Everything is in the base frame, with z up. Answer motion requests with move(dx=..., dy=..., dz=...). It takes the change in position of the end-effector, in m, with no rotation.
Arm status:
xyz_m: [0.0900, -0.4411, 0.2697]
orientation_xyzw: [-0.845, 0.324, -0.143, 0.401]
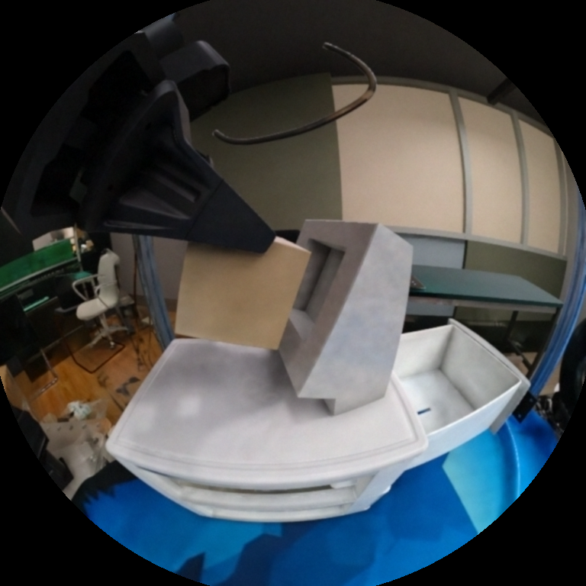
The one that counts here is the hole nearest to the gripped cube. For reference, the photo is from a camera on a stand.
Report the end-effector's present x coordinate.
0.0900
